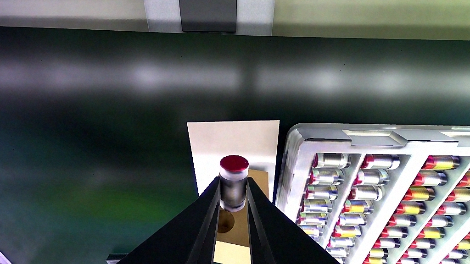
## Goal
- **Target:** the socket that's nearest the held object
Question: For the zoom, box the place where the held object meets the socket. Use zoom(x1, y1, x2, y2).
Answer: zoom(160, 144, 280, 264)
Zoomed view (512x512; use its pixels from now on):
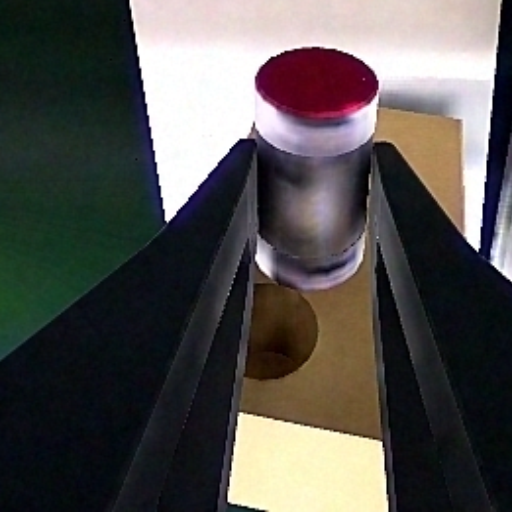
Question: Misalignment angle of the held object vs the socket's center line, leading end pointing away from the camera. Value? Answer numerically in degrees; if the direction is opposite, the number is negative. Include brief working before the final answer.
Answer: If it were straight, the held object would be seen about 42° from end-on
It's seen about 44° from end-on
Its back end leans 44 - 42 = 2° away from the camera, so its leading end points towards the camera
So: -2
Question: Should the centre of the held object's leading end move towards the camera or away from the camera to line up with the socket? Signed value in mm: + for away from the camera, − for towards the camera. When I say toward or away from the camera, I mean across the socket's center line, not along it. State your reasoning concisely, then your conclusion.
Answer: Leading end at [308, 246], socket at [265, 328]
Gap along the axis ≈ 21.2 mm
Pushed straight in, it lands at [301, 330]
Its miss has a component of 0.7 px towards the camera
Scale that way ≈ 5.02 px/mm
Offset = 0.7 / 5.02 = 0.1 mm
So: +0.1
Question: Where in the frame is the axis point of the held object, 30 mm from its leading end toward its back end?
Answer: [316, 98]
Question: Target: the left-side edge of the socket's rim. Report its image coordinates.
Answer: [211, 325]
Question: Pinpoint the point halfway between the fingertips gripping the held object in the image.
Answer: [315, 169]
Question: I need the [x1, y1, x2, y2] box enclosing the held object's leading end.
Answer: [252, 206, 363, 293]
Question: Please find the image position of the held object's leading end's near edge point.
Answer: [306, 293]
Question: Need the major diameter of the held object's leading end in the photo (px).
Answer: 112 px
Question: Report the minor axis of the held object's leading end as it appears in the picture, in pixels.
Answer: 86 px
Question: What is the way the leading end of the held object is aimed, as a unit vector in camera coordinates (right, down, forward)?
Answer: [-0.05, 0.92, 0.39]
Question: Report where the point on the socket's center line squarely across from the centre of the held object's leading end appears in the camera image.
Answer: [269, 244]
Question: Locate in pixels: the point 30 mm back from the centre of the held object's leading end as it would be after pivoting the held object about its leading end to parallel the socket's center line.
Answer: [319, 104]
